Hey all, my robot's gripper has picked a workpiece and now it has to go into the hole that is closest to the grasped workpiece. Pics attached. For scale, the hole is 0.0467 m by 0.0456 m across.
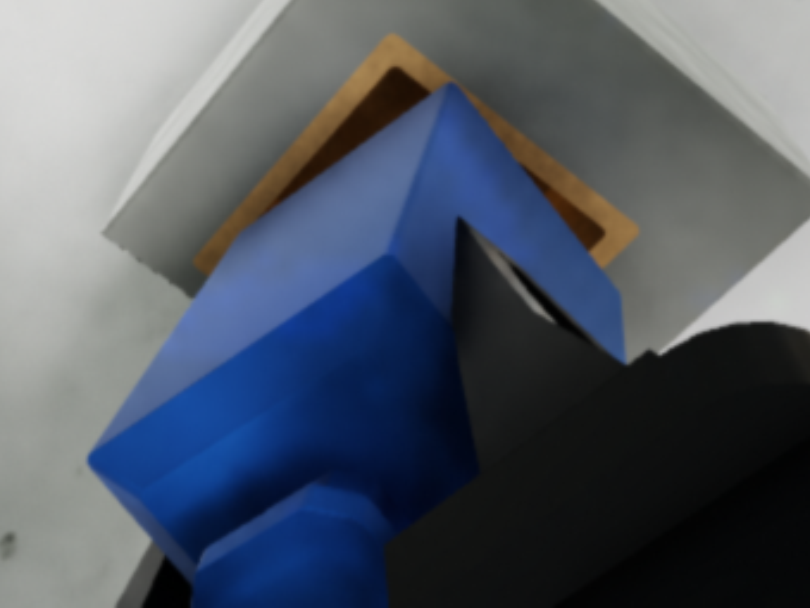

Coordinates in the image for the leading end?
[424, 265]
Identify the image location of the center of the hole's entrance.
[410, 247]
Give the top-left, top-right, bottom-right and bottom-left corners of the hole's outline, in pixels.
[394, 63], [608, 232], [424, 409], [220, 260]
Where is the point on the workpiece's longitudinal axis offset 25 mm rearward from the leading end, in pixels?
[405, 333]
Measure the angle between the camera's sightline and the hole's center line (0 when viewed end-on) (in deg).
28
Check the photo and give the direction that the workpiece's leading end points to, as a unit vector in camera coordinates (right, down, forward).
[0.20, -0.31, 0.93]
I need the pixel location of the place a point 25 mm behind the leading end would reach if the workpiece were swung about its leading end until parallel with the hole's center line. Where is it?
[422, 347]
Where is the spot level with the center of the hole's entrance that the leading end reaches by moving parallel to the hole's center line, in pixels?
[425, 249]
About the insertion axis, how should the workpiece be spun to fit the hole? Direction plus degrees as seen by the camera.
CCW 12°
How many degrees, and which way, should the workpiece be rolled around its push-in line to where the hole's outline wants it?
12° counterclockwise.
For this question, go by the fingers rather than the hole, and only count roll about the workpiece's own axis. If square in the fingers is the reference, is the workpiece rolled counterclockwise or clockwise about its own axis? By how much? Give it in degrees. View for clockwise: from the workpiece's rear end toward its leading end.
7 degrees clockwise
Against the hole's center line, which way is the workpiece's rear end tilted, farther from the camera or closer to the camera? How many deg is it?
5 degrees closer
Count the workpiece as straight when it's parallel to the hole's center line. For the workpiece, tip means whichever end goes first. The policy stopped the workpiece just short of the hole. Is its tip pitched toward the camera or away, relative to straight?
Its tip is pitched away from the camera.
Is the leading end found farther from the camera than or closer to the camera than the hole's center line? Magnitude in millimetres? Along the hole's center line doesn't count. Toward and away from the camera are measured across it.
0.4 mm farther
